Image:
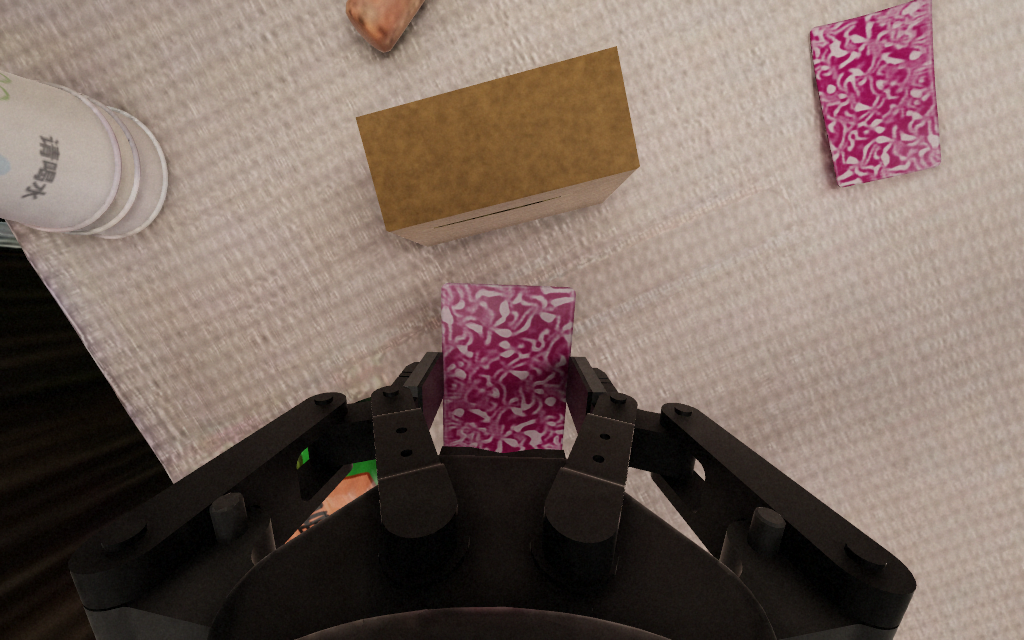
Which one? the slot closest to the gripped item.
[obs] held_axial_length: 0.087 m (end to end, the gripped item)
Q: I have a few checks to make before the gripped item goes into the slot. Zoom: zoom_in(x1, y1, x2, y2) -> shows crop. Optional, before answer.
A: zoom_in(360, 160, 750, 550)
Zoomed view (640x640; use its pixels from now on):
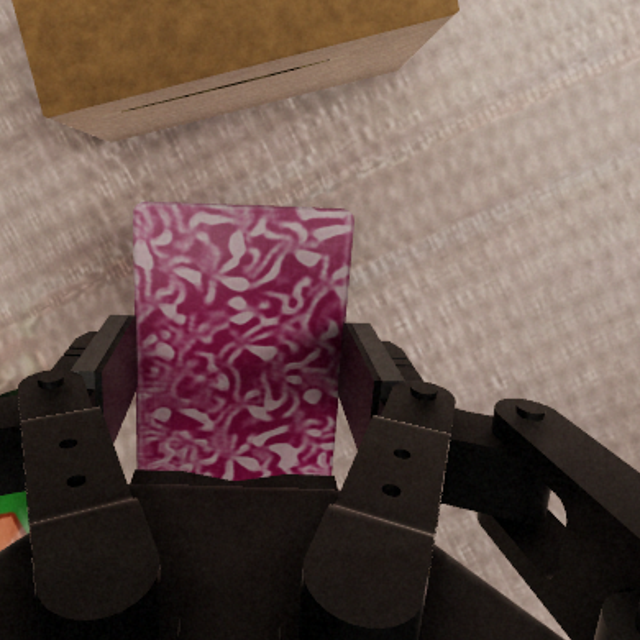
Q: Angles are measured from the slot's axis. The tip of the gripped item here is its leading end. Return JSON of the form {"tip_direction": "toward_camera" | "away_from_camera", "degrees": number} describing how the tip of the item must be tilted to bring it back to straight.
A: {"tip_direction": "away_from_camera", "degrees": 9.8}
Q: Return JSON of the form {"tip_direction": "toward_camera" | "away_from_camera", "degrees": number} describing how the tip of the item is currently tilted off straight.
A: {"tip_direction": "toward_camera", "degrees": 9.8}
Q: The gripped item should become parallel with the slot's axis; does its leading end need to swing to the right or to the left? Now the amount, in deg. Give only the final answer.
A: Left, 15.4°
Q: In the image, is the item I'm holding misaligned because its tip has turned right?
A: Yes
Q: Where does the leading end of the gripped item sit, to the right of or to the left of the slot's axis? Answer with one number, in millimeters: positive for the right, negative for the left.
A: -2.3
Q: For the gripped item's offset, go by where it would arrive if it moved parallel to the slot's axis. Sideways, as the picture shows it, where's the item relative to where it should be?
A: Too far left
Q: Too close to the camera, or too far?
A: Too close.
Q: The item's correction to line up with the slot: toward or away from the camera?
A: Away
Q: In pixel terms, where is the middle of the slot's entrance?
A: (224, 86)
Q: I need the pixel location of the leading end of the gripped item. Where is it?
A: (244, 204)
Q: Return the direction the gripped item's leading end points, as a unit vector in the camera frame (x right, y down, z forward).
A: [0.04, -0.96, -0.26]
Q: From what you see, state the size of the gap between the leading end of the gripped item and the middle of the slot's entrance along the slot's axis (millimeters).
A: 32.4 mm
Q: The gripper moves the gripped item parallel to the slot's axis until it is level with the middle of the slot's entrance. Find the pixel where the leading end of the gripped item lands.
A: (213, 78)
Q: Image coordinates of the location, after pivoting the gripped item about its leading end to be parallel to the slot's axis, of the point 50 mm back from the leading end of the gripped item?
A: (288, 389)
